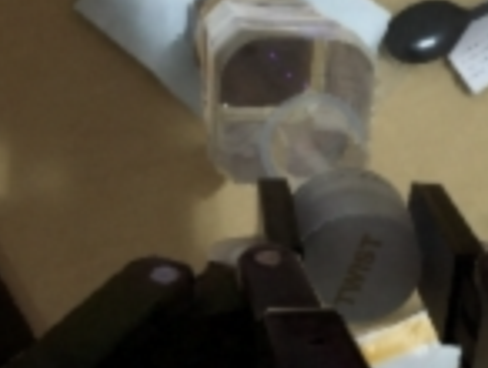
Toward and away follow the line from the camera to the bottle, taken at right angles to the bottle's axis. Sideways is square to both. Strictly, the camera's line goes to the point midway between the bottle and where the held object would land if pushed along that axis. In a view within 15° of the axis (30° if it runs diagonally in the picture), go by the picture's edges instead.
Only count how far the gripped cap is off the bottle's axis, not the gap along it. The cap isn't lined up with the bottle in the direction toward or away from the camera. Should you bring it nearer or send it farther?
Nearer

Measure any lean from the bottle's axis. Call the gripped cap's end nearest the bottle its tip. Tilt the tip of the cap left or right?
Left

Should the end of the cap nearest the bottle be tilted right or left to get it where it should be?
left

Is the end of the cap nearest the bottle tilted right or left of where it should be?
right
